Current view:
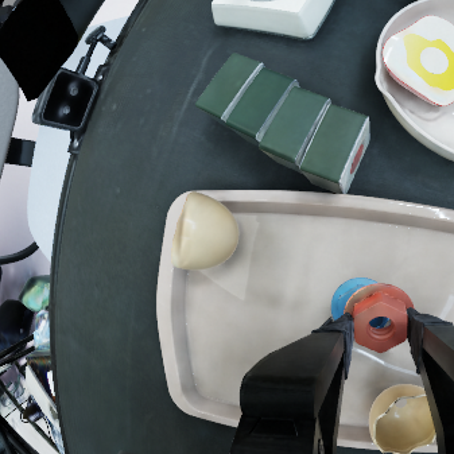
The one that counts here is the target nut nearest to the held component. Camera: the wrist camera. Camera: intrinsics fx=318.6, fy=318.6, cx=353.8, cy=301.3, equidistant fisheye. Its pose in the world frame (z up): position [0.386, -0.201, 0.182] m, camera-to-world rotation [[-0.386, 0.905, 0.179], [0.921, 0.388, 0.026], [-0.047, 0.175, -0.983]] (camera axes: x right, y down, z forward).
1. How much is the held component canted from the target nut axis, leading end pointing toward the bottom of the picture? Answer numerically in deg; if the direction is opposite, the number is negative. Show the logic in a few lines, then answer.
Leading end at [379, 315]
10 mm back along its center line: [380, 325]
If it were straight, that would be at [380, 320]
The difference has a component of 5.9 px toward the bottom of the picture
At about 2.14 px/mm, that's 5.9 / 2.14 = 2.8 mm
Its tail end leans asin(2.8 / 10) = 16° that way, so its leading end points toward the top of the picture
Answer: -16
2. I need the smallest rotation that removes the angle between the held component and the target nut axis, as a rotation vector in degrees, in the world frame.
[8, -14, 0]
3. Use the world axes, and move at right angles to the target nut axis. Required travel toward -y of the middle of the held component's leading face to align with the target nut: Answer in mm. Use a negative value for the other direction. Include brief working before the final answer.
Move to the right ≈ -9.6 mm, along [-0.39, 0.92, 0.00]
Move toward the bottom of the picture ≈ 1.6 mm, along [0.92, 0.39, 0.00]
y: -9.6 × 0.92 + 1.6 × 0.39 = -8.2 mm
Answer: 8.2
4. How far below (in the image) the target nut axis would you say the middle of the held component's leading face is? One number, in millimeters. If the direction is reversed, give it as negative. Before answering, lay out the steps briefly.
Leading end at [379, 315], target nut at [360, 312]
Gap along the axis ≈ 14.9 mm
Pushed straight on, it lands at [378, 309]
Its miss has a component of 3.0 px toward the top of the picture
Scale that way ≈ 1.85 px/mm
Offset = 3.0 / 1.85 = 1.6 mm
Answer: -1.6
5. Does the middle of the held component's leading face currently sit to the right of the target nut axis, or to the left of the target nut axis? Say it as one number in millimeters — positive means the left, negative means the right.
-9.6
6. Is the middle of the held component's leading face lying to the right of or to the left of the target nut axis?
Right
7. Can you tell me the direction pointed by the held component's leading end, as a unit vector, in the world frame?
[-0.24, -0.13, -0.96]
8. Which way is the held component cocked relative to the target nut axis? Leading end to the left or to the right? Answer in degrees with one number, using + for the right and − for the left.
-2
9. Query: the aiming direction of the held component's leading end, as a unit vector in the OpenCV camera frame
[0.02, -0.44, 0.90]
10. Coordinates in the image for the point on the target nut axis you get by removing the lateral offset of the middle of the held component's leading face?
[359, 318]
